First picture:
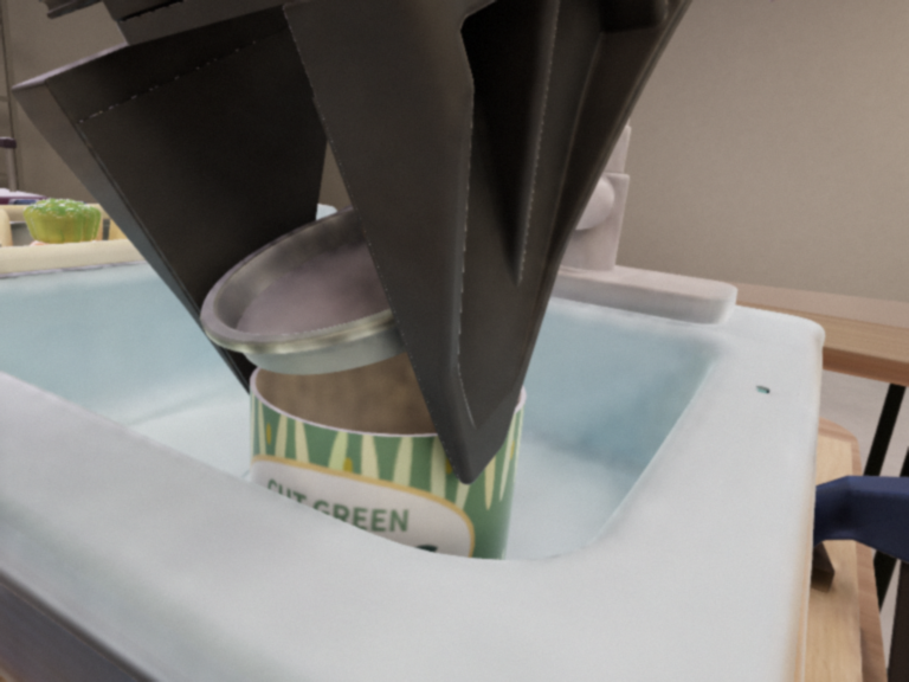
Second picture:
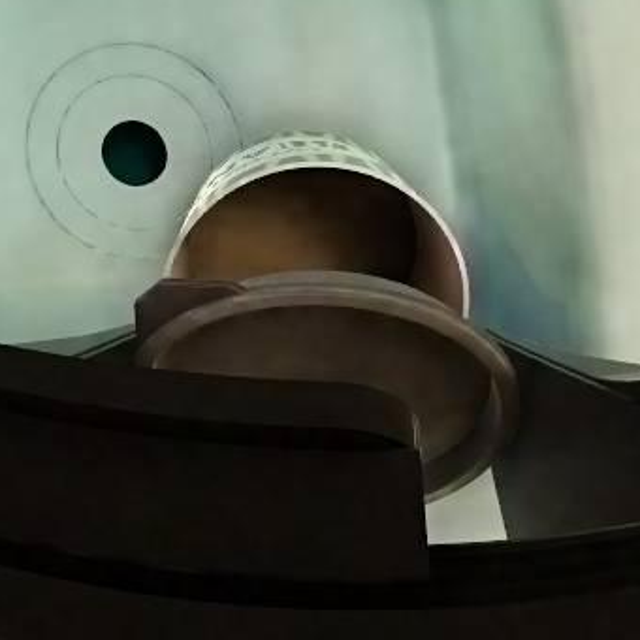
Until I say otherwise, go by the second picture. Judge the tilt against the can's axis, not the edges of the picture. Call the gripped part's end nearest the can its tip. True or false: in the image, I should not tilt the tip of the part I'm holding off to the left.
False
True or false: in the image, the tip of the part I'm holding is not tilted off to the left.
True
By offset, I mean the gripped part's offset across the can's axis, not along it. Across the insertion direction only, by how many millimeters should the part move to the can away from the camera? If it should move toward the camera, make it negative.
-7.4 mm
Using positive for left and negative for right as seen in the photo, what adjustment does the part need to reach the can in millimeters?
-1.5 mm
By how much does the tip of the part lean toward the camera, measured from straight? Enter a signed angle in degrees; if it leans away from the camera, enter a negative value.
23.1°
